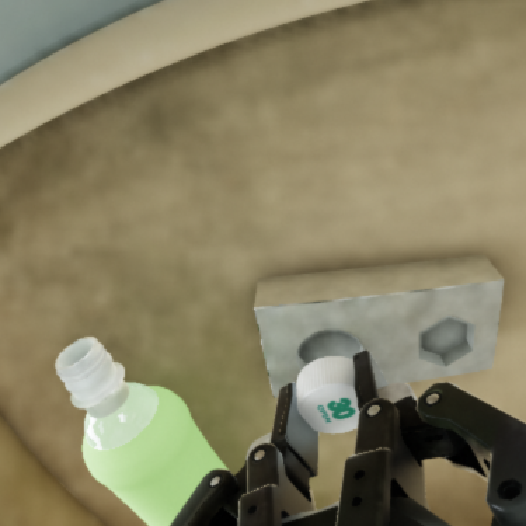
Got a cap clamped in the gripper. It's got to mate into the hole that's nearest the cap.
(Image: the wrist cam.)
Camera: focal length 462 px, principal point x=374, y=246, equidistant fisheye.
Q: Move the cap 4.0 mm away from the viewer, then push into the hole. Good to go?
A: No. Tilt the cap's rear end 2° toward the viewer, pivoting on its leading end. Then make that move, and push it straight in.
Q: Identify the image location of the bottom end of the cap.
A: x=333, y=383
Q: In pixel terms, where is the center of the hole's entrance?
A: x=330, y=357
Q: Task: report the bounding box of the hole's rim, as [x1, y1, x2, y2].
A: [296, 329, 364, 382]
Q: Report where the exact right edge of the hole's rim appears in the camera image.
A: x=364, y=353
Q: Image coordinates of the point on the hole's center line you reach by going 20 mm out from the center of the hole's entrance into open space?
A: x=334, y=386
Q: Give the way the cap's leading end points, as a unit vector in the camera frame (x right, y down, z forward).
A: [-0.15, -0.45, 0.88]
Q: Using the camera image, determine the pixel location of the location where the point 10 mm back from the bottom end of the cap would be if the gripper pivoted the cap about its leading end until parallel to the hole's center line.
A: x=335, y=399
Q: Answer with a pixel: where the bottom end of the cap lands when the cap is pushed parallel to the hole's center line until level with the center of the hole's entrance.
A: x=329, y=350
